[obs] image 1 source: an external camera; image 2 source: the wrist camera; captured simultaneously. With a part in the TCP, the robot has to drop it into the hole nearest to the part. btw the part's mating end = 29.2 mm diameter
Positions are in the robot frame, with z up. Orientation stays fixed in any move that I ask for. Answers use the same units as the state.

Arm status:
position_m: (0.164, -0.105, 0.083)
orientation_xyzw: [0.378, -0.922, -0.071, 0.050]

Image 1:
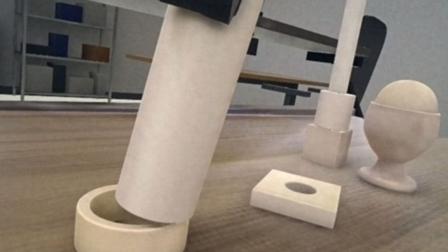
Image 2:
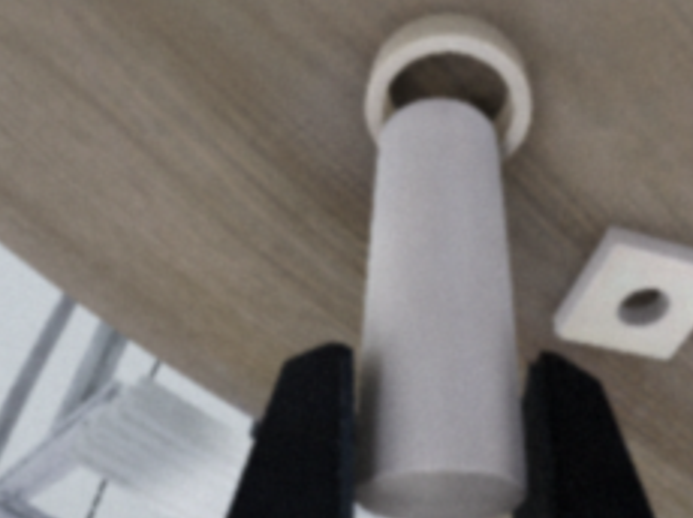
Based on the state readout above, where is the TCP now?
(0.164, -0.105, 0.083)
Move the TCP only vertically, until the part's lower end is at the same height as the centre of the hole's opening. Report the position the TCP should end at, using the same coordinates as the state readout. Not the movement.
(0.164, -0.105, 0.081)
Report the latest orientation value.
[0.378, -0.922, -0.071, 0.050]
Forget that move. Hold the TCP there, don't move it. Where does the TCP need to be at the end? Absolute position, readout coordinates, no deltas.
(0.164, -0.105, 0.083)
